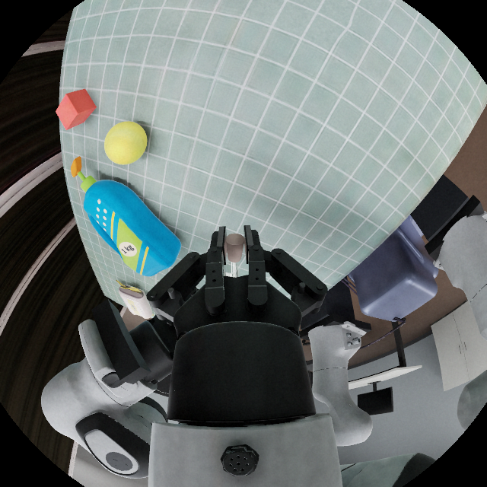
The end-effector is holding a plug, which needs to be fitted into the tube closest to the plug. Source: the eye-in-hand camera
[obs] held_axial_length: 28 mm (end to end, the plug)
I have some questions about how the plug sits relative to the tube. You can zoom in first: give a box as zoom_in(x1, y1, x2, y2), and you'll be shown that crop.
zoom_in(190, 180, 290, 280)
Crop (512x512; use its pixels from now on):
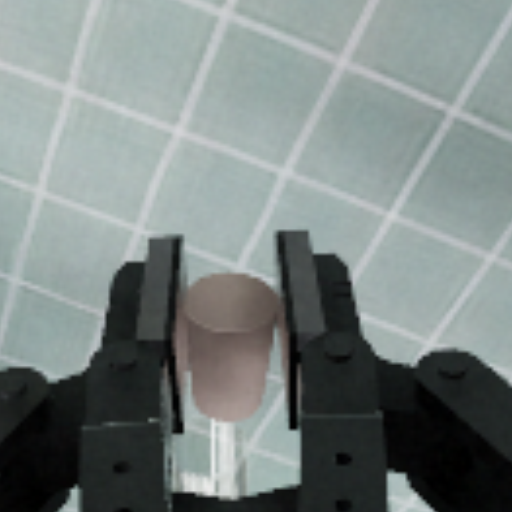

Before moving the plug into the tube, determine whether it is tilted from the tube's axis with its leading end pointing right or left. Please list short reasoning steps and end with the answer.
Leading end at (227, 398)
20 mm back along its center line: (229, 328)
If it were straight, that would be at (223, 333)
The difference has a component of 6.2 px right
At about 4.89 px/mm, that's 6.2 / 4.89 = 1.3 mm
Its rear end leans asin(1.3 / 20) = 4° that way, so its leading end points left
So: left

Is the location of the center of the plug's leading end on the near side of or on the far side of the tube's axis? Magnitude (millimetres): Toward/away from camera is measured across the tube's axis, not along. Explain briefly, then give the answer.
Leading end at (227, 398), tube at (207, 445)
Gap along the axis ≈ 20.3 mm
Pushed straight in, it lands at (230, 456)
Its miss has a component of 12.4 px to the near side
Scale that way ≈ 3.33 px/mm
Offset = 12.4 / 3.33 = 3.7 mm
So: near side, 3.7 mm

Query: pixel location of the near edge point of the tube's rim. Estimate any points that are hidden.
(209, 473)

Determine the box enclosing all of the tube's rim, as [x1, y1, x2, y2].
[171, 418, 243, 473]

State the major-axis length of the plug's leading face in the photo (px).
71 px

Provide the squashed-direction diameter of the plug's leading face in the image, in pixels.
50 px

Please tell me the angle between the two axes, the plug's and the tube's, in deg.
5°
